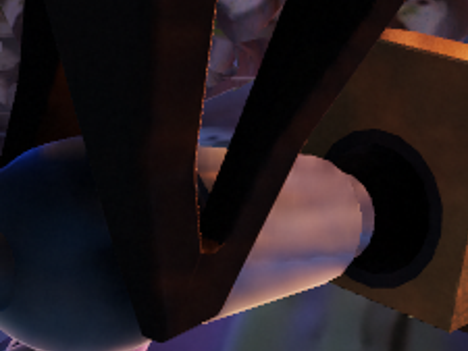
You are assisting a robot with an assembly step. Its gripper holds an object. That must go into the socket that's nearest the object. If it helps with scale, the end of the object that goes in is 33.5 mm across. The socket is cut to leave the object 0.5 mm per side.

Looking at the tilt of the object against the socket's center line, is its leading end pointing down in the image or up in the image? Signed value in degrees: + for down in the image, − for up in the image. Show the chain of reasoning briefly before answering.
Leading end at (338, 216)
50 mm back along its center line: (159, 238)
If it were straight, that would be at (158, 255)
The difference has a component of 16.8 px up in the image
At about 5.42 px/mm, that's 16.8 / 5.42 = 3.1 mm
Its rear end leans asin(3.1 / 50) = 4° that way, so its leading end points down in the image
=> 4
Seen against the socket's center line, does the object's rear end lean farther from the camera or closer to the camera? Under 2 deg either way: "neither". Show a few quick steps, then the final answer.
If it were straight, the object would be seen about 41° from end-on
It's seen about 40° from end-on
Its rear end leans 41 - 40 = 1° closer to the camera, so its leading end points farther from the camera
=> neither
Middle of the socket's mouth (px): (374, 209)
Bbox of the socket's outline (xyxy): [322, 144, 429, 273]
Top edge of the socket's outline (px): (359, 144)
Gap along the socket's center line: 14.4 mm
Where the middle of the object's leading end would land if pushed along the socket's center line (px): (374, 208)
